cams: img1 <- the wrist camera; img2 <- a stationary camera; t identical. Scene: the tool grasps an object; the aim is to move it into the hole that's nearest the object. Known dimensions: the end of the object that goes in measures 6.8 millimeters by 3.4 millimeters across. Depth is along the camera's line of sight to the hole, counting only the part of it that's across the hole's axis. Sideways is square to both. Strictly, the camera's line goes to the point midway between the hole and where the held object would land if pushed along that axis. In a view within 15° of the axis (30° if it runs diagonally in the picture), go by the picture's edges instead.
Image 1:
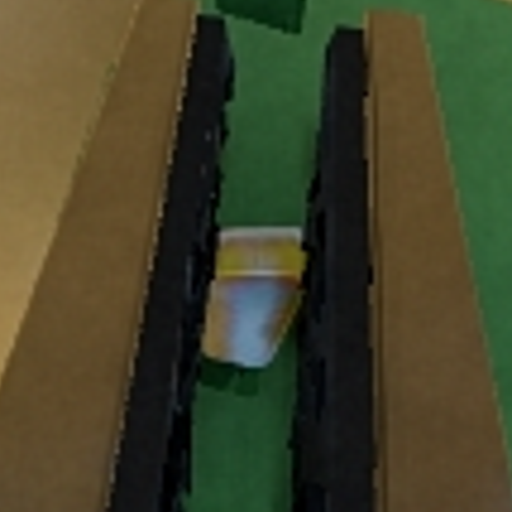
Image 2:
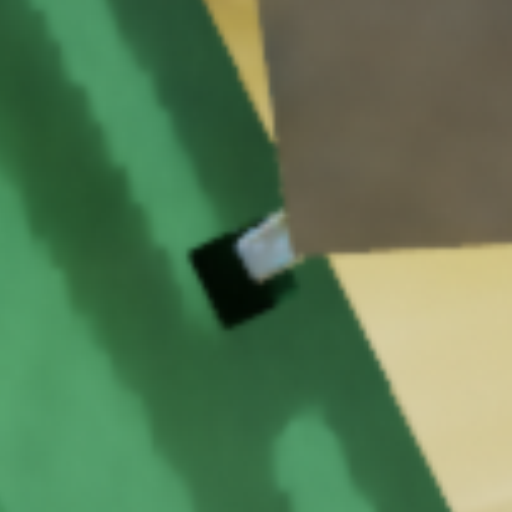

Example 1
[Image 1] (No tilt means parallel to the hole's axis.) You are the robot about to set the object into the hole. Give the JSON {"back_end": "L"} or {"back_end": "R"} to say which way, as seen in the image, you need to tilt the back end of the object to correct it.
{"back_end": "R"}
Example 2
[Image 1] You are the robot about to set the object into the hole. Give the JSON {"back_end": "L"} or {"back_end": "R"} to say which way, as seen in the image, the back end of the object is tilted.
{"back_end": "L"}
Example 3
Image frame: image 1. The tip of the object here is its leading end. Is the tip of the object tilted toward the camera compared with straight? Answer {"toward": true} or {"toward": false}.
{"toward": false}
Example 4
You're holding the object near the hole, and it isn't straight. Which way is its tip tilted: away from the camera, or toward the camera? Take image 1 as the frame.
away
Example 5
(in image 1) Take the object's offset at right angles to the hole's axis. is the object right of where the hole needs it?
yes
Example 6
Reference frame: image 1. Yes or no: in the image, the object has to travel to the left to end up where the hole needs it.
Yes
